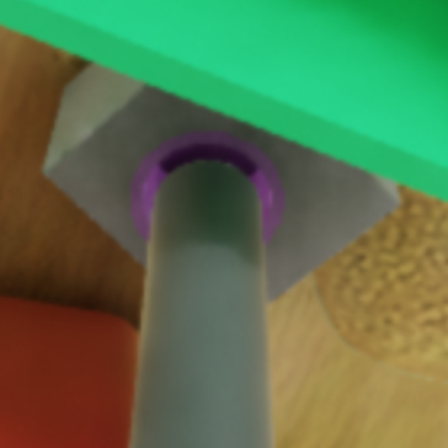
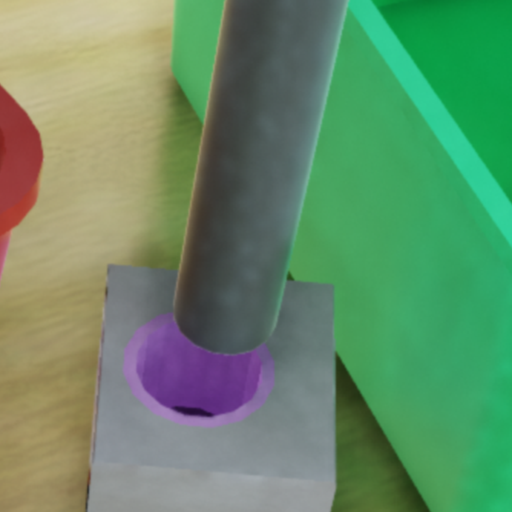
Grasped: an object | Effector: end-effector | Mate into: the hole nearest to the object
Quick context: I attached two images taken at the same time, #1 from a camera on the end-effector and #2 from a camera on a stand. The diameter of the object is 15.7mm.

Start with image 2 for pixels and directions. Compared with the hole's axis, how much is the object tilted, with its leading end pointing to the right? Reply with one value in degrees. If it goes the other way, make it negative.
-1
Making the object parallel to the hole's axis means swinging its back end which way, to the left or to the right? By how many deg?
Left, 1 degree
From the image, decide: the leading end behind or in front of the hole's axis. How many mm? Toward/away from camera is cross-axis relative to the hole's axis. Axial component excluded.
Behind, 2.9 mm
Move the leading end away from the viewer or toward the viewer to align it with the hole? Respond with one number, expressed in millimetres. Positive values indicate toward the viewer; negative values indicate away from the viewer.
2.9
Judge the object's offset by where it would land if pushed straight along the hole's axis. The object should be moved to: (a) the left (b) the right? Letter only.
a
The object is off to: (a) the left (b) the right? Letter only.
b
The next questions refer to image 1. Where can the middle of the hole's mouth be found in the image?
[206, 201]
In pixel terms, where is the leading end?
[207, 204]
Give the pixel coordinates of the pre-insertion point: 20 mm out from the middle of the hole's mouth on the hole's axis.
[203, 268]
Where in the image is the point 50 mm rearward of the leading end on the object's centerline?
[202, 400]
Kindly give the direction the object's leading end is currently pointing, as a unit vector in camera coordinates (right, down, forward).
[0.04, -0.46, 0.89]
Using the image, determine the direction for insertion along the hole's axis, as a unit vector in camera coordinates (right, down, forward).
[0.05, -0.48, 0.87]
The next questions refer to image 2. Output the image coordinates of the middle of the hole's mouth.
[199, 367]
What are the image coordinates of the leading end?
[223, 321]
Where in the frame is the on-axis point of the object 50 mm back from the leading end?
[270, 77]
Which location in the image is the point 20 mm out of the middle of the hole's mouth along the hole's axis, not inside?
[212, 280]
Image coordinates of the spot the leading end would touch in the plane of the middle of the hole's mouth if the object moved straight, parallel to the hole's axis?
[217, 355]
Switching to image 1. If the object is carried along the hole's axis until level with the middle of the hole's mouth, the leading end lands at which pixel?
[208, 179]
